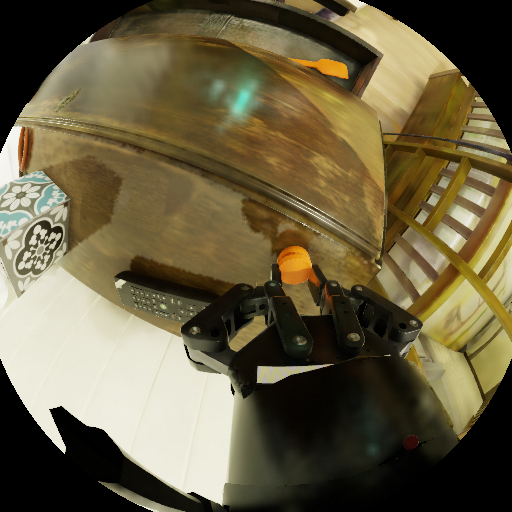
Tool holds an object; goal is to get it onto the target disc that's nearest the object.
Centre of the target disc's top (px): (293, 266)
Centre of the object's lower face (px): (294, 267)
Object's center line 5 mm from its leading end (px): (294, 271)
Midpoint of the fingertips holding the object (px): (293, 273)
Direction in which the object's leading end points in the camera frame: [0.05, -0.64, 0.77]
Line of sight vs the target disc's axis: 35°
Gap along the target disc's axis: 7.6 mm
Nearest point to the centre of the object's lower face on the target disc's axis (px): (294, 270)
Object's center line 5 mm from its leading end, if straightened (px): (294, 270)
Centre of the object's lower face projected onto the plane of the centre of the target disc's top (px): (293, 262)
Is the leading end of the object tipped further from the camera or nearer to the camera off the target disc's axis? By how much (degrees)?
Nearer, 8°
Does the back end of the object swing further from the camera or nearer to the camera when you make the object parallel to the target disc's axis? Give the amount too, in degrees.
Nearer, 8°
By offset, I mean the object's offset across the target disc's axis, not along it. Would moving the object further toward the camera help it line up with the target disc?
No
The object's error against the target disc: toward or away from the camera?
Toward
